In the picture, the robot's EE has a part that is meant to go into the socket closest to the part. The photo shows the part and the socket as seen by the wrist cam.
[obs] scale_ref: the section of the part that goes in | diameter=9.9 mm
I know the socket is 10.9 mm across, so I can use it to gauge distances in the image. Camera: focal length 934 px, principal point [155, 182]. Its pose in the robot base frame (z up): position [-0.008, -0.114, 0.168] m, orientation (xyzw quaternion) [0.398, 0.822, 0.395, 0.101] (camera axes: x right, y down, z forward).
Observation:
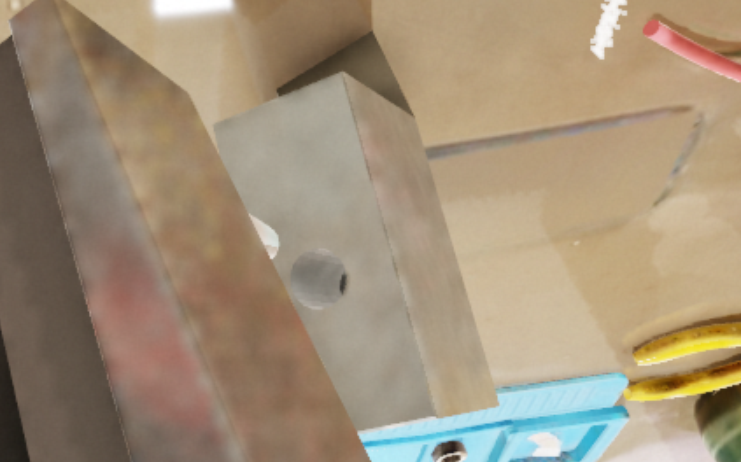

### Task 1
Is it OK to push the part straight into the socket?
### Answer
Not yet. Tilt the part's back end 4° away from the camera, pivoting on its leading end. Shift the part 4.0 mm down in the image and 1.7 mm away from the camera. Then push it straight in.
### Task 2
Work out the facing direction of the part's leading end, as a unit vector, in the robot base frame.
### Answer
[0.18, 0.90, -0.39]
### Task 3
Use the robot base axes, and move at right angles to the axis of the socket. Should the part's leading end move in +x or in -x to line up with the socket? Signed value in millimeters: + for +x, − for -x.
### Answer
3.9
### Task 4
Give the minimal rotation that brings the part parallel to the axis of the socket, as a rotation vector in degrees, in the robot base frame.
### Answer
[2, 1, 4]
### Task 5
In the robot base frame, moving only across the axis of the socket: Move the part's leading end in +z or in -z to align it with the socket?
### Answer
+z
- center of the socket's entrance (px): [317, 278]
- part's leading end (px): [260, 244]
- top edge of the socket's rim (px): [323, 248]
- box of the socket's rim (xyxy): [290, 248, 346, 309]
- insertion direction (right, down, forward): [0.55, 0.15, 0.82]
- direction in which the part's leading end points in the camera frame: [0.48, 0.15, 0.86]
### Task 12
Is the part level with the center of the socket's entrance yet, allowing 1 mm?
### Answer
no
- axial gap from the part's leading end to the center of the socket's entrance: 27.6 mm
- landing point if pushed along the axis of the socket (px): [330, 258]
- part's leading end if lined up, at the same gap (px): [246, 267]
